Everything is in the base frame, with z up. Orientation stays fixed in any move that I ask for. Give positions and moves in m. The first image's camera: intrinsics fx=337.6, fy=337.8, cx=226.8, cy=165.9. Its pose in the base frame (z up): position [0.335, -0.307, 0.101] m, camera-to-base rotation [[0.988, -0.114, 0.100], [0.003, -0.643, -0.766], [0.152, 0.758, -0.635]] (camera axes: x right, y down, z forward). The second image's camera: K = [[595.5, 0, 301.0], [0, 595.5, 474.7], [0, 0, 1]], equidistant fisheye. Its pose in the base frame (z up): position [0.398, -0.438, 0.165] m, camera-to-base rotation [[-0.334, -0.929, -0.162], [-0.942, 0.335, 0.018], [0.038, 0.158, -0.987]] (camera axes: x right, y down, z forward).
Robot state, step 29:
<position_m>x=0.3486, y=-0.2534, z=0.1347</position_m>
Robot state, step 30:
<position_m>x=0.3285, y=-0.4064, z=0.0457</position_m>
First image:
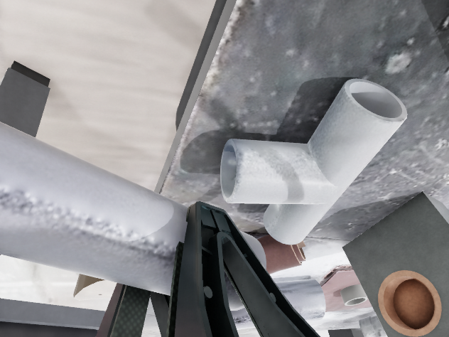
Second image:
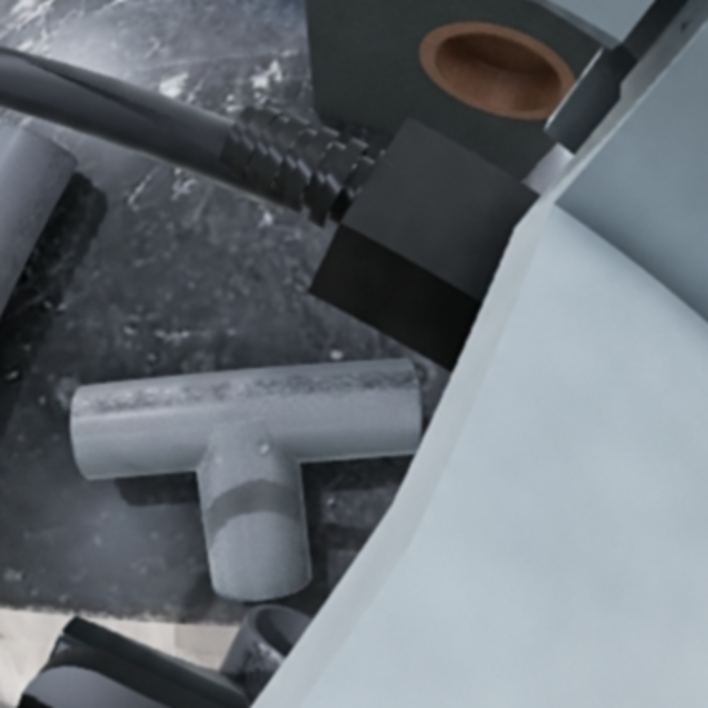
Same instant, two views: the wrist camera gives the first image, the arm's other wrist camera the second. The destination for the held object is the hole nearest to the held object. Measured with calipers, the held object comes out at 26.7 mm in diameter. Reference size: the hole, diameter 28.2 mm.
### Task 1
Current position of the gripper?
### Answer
x=0.3285, y=-0.4064, z=0.0457
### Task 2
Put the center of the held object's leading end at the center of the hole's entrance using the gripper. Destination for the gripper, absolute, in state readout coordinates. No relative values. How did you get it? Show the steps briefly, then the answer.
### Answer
Now at x=0.3285, y=-0.4064, z=0.0457
Move by x=0.0998, y=-0.0785, z=0.0004
x: 0.3285 + 0.0998 = 0.4283
y: -0.4064 - 0.0785 = -0.4849
z: 0.0457 + 0.0004 = 0.0461
Answer: x=0.4283, y=-0.4849, z=0.0461
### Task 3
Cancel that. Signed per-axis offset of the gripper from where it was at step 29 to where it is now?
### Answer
x=-0.0201, y=-0.1530, z=-0.0890
